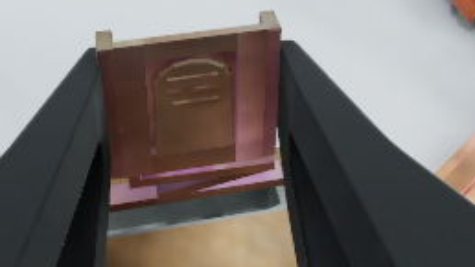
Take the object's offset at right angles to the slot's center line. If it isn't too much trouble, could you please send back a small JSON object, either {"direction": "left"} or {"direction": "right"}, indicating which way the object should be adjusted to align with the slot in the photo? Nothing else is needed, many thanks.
{"direction": "left"}

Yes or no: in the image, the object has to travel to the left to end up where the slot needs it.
Yes

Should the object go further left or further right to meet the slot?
left

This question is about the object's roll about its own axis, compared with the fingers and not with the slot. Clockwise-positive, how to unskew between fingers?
+8°
